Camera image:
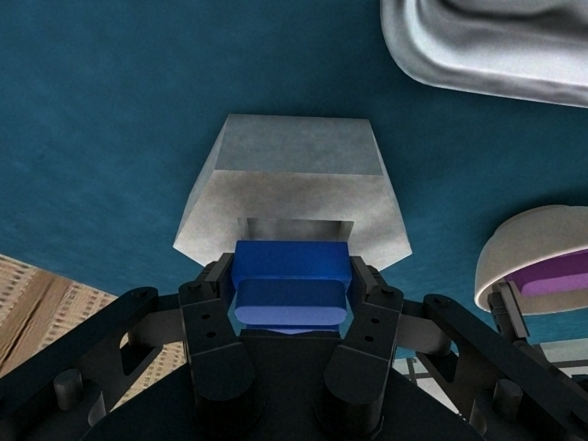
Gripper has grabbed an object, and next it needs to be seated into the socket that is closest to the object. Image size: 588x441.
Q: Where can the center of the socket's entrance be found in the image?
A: (293, 250)
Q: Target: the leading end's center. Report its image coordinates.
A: (292, 267)
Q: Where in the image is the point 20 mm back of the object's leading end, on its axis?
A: (291, 298)
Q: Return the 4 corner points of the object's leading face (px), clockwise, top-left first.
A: (236, 238), (347, 240), (334, 290), (250, 288)
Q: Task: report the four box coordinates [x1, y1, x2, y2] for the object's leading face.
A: [236, 238, 347, 290]
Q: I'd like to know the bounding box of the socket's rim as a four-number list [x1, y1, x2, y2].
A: [237, 217, 354, 275]
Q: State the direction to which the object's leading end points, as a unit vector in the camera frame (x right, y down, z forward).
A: [0.01, -0.78, 0.63]
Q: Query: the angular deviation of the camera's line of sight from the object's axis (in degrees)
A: 61
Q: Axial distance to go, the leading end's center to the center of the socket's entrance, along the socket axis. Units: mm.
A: 8.6 mm
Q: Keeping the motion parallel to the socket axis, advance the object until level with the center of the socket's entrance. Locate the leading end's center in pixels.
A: (292, 256)
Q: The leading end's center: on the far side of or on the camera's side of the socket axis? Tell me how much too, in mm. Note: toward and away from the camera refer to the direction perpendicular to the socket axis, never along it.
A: 6.3 mm to the far side
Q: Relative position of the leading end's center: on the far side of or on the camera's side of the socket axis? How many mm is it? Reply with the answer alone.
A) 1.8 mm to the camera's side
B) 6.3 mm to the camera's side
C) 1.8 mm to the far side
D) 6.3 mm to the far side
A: D
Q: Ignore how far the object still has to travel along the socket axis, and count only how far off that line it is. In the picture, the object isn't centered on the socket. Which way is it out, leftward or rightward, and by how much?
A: Leftward, 1.0 mm
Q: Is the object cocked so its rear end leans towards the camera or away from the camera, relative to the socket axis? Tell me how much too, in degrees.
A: 1° towards
